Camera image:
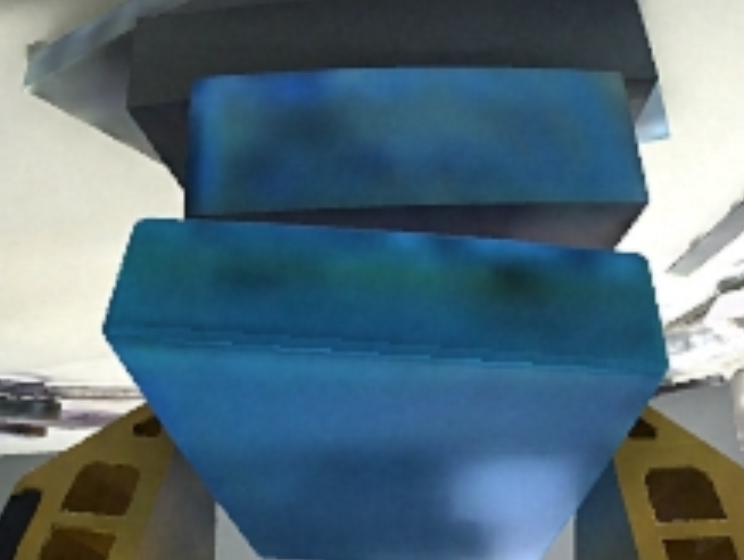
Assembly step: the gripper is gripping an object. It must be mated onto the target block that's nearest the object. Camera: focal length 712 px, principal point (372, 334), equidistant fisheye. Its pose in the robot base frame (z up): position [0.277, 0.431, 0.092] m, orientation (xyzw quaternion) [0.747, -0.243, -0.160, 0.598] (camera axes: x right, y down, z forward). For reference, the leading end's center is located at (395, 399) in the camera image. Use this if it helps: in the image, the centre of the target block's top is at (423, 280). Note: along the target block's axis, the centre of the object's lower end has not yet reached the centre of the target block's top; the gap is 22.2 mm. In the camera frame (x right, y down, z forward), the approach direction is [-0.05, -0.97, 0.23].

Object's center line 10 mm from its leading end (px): (393, 450)
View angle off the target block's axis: 72 deg
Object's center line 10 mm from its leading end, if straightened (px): (398, 454)
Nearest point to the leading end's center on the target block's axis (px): (432, 397)
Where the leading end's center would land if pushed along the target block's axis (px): (388, 283)
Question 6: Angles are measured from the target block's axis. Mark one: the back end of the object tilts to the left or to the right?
left
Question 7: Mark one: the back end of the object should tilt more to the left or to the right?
right
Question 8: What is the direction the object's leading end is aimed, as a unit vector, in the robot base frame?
[-0.10, -0.33, -0.94]
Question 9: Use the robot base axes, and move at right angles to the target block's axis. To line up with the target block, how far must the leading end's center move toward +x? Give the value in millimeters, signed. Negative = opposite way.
5.9
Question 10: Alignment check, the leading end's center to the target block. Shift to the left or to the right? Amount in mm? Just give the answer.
6.7 mm right
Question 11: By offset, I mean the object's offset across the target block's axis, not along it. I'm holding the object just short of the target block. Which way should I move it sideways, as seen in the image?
Right.
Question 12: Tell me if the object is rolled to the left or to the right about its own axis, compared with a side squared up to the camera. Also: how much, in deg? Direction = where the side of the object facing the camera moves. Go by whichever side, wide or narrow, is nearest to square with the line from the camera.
1 deg left
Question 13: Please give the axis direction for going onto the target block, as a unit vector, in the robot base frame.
[0.00, 0.00, -1.00]
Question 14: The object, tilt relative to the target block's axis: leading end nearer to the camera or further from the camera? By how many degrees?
20 deg further
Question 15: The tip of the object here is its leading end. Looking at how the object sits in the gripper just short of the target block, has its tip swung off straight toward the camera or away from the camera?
Its tip has swung 20° away from the camera.
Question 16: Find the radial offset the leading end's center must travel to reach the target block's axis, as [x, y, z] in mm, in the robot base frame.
[5.9, -3.1, 0.0]
